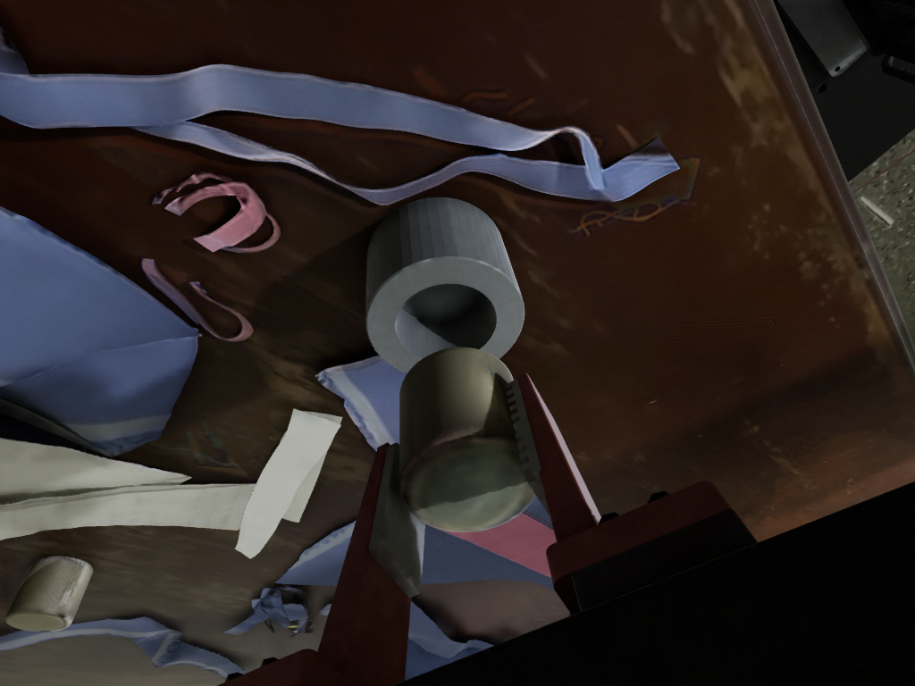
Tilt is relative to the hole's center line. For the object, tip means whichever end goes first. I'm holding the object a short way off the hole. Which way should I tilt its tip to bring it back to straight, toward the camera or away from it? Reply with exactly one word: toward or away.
toward
